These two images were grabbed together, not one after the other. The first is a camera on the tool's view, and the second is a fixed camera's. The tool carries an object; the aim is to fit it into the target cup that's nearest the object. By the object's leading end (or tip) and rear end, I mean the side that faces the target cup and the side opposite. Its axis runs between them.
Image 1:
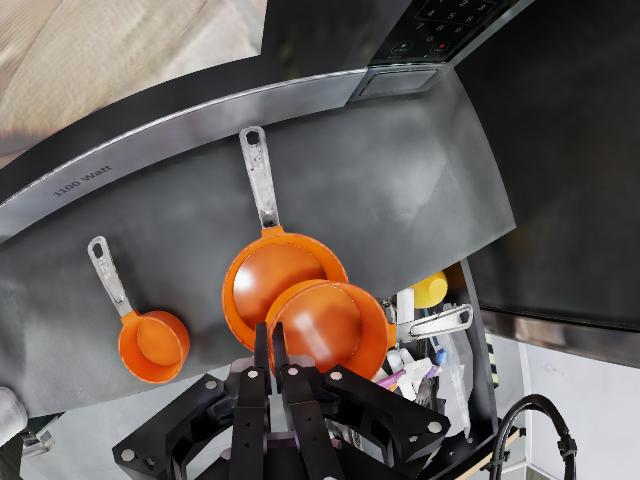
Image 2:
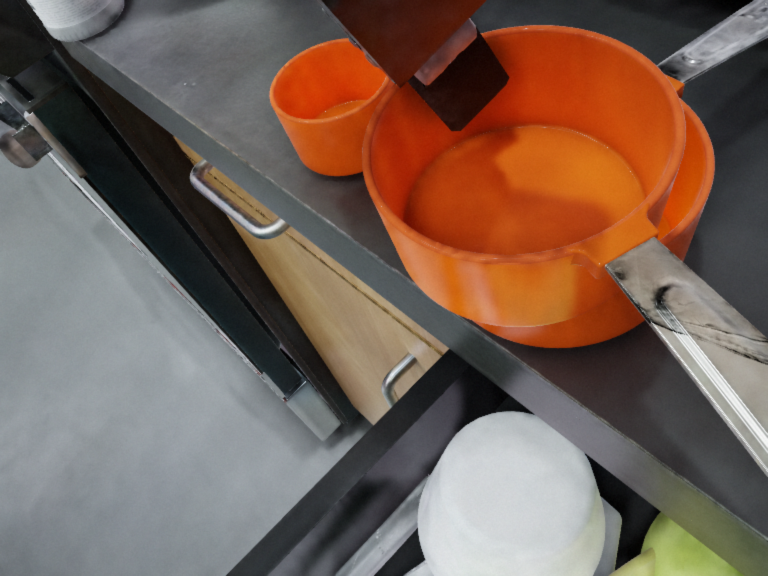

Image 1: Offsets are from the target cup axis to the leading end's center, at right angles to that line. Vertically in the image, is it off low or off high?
Low
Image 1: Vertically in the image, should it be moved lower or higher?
Higher
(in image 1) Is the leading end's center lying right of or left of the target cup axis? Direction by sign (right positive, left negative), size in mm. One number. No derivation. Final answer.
18.2
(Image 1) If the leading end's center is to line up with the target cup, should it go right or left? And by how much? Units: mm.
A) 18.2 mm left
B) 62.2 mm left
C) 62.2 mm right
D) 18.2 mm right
A
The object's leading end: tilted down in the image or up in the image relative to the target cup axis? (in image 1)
up
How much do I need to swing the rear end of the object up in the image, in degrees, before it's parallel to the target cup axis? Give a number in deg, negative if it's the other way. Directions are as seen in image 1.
2
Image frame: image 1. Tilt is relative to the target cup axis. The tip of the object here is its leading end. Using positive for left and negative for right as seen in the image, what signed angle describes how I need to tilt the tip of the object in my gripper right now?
-3°
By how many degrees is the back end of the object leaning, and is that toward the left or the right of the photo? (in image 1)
3°, toward the right.
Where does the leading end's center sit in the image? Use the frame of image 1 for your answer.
(316, 330)
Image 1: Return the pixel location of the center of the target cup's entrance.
(287, 298)
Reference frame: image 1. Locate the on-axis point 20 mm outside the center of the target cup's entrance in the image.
(291, 303)
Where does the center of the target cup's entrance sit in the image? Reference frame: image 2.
(553, 157)
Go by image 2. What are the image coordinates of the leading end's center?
(519, 217)
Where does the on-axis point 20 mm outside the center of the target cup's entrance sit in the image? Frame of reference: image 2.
(553, 106)
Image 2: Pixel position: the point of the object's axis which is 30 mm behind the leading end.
(514, 142)
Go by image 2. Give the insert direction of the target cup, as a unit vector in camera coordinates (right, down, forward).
[0.22, 0.55, 0.80]
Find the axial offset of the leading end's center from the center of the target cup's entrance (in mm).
4.7 mm
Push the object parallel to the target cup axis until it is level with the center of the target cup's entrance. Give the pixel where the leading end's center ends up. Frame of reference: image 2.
(520, 227)
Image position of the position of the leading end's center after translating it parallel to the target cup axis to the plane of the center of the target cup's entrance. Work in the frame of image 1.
(314, 329)
